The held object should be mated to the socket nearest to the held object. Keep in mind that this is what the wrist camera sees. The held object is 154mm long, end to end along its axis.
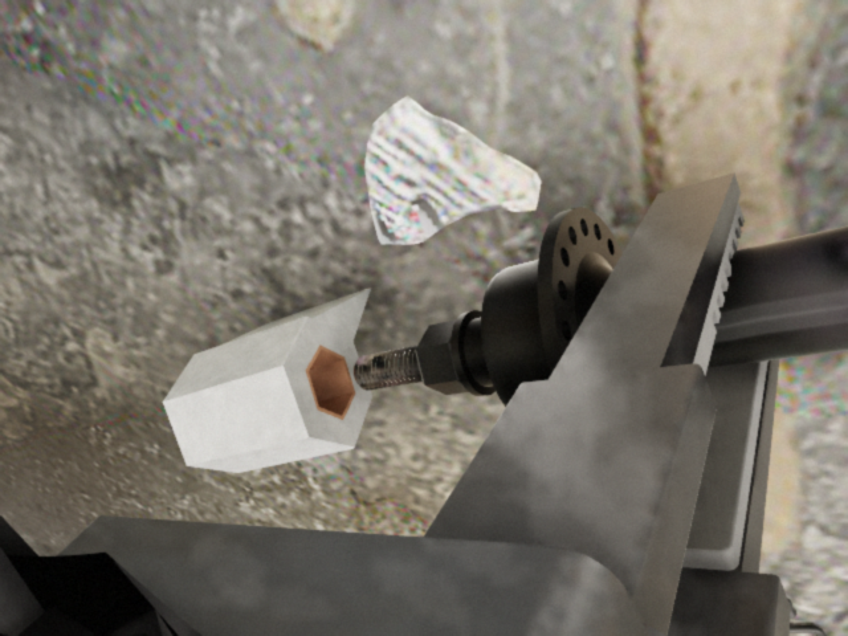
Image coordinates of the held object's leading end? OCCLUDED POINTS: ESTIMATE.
(362, 373)

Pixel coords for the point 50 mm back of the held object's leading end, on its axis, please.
(579, 335)

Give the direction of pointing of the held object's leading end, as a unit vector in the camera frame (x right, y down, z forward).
[-0.80, 0.18, 0.57]

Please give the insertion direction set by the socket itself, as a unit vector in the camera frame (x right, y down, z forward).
[-0.85, 0.26, 0.46]

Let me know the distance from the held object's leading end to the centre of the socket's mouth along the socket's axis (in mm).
6 mm

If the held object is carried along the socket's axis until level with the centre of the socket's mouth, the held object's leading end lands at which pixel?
(339, 379)

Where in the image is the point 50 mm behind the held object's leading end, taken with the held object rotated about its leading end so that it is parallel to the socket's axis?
(585, 312)

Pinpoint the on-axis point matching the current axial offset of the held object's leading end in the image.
(355, 376)

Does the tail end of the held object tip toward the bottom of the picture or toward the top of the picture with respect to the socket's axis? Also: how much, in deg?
down, 4.1°

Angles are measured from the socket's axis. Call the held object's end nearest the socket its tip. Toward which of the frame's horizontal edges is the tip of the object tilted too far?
Toward the top edge

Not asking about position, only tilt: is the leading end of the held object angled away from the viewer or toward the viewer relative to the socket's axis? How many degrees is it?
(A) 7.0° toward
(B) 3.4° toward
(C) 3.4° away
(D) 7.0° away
D

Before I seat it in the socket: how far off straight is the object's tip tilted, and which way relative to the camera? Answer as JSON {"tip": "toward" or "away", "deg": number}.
{"tip": "away", "deg": 7.0}

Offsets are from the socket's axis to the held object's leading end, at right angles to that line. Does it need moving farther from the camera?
No.

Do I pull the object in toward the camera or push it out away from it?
Pull it in toward the camera, 3 mm.
